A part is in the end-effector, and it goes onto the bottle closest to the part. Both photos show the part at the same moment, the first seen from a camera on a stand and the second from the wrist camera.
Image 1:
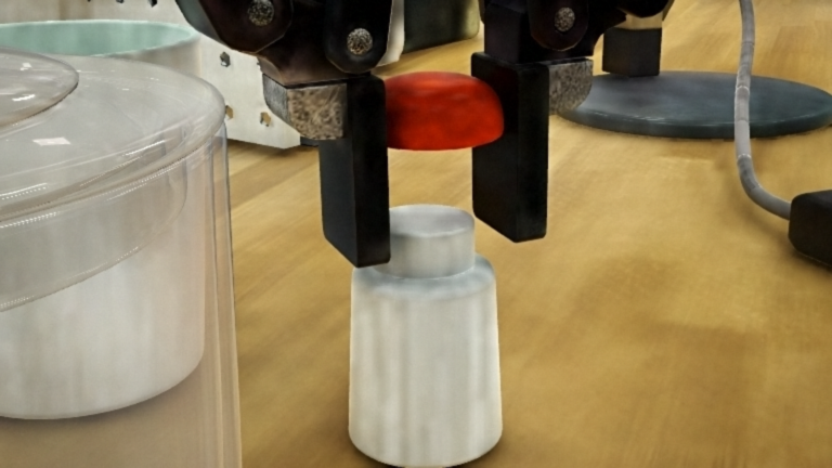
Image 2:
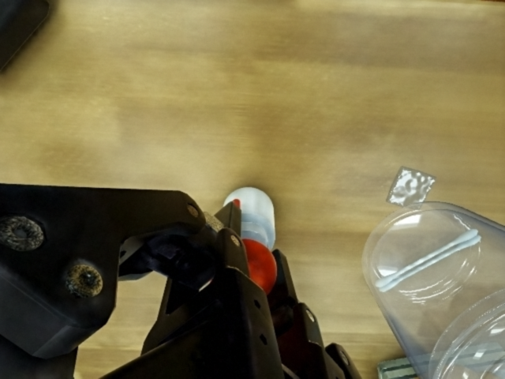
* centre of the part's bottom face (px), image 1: [431, 133]
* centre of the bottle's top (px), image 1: [422, 217]
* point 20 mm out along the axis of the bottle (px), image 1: [421, 124]
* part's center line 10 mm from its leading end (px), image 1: [430, 85]
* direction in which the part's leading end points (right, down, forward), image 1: [0.02, 0.94, 0.33]
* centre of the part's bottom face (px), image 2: [242, 267]
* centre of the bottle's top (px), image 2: [246, 249]
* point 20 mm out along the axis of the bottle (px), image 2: [246, 273]
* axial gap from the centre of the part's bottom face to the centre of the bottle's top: 18 mm
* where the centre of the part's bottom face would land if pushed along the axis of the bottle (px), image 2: [243, 246]
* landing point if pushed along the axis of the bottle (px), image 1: [432, 216]
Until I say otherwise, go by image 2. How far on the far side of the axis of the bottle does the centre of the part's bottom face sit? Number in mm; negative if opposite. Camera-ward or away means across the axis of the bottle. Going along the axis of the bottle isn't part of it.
-2
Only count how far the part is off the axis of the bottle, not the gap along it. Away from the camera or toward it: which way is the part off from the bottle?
toward
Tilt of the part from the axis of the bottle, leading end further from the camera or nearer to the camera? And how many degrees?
nearer, 0.1 degrees
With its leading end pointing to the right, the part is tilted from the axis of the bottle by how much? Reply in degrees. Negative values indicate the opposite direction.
-1.2
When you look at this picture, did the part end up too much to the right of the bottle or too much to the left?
left
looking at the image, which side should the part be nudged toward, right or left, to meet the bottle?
right
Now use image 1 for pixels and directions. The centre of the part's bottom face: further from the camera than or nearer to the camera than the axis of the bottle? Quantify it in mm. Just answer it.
further, 1 mm
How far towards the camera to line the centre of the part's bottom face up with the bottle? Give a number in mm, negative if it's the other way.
1
